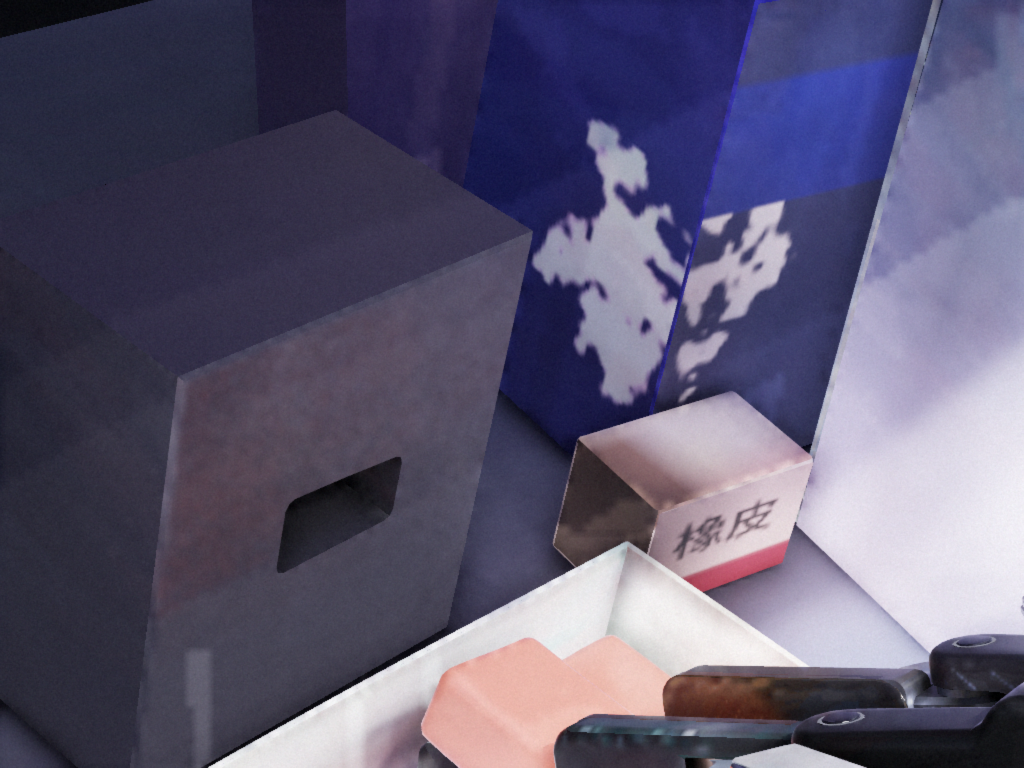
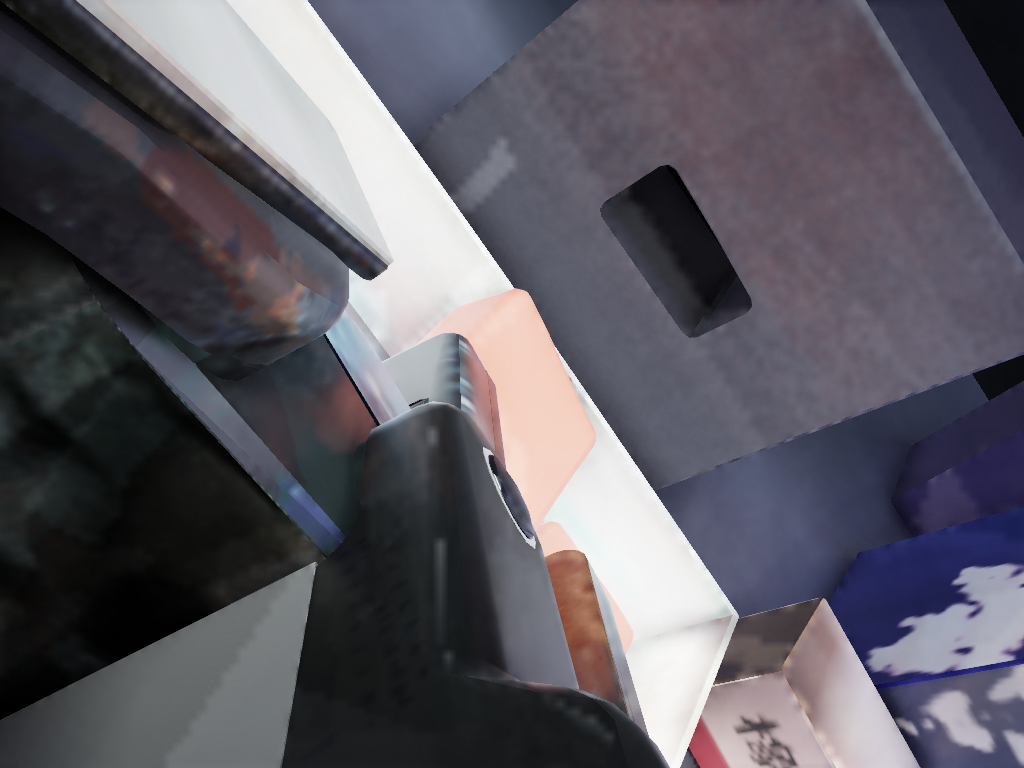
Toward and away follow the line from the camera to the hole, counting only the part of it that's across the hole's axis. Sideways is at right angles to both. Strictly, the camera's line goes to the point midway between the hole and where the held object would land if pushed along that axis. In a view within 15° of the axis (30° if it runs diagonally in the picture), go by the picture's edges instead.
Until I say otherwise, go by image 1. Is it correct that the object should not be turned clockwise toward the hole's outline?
Yes
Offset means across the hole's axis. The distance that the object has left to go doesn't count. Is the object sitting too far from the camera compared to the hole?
Yes
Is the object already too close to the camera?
No
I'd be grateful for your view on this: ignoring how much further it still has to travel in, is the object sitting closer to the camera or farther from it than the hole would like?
farther
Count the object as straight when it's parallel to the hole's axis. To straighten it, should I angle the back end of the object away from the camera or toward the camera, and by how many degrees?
Toward the camera, 4 degrees
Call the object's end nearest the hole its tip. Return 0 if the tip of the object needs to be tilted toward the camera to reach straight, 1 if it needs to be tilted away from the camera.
1
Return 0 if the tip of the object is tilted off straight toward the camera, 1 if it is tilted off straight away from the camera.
0
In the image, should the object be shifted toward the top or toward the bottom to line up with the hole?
Toward the top
